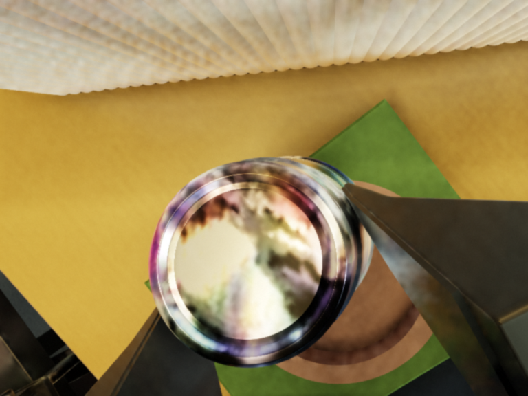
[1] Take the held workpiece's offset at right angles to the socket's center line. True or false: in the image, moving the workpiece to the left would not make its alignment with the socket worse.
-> False

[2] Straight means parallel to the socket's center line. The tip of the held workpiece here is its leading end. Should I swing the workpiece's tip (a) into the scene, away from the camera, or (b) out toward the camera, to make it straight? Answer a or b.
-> b

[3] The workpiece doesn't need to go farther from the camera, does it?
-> Yes, it does.

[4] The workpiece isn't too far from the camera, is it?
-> No, it isn't.

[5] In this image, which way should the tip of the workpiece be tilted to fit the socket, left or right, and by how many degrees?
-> Left, 4 degrees
